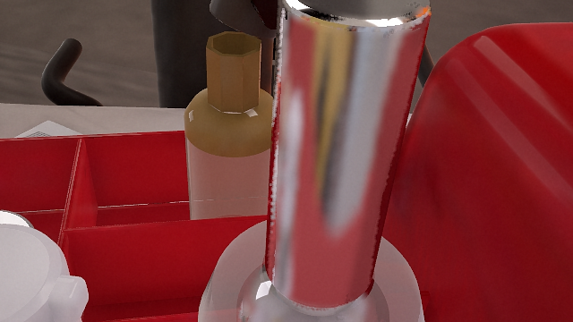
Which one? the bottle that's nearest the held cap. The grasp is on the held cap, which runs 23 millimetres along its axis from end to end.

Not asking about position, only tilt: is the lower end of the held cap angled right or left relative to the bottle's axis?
Left
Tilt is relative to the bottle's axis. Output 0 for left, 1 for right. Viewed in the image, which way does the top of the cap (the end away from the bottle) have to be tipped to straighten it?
0
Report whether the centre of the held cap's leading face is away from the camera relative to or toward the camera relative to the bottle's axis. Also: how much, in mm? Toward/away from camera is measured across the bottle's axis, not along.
Away, 0.3 mm
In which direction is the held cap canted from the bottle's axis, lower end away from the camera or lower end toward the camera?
Toward
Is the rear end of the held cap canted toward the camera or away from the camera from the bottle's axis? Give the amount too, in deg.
Away, 9°
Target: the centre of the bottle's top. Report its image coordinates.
[233, 43]
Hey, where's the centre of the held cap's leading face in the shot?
[243, 23]
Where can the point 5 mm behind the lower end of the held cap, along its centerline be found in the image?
[249, 7]
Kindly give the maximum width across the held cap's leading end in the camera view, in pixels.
74 px
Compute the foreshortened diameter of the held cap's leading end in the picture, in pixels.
19 px
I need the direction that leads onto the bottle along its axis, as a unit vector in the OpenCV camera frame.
[-0.06, 0.78, 0.62]
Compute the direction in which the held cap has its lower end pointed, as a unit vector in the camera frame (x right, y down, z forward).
[-0.38, 0.82, 0.43]
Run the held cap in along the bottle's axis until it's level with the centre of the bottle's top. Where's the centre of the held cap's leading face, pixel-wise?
[242, 43]
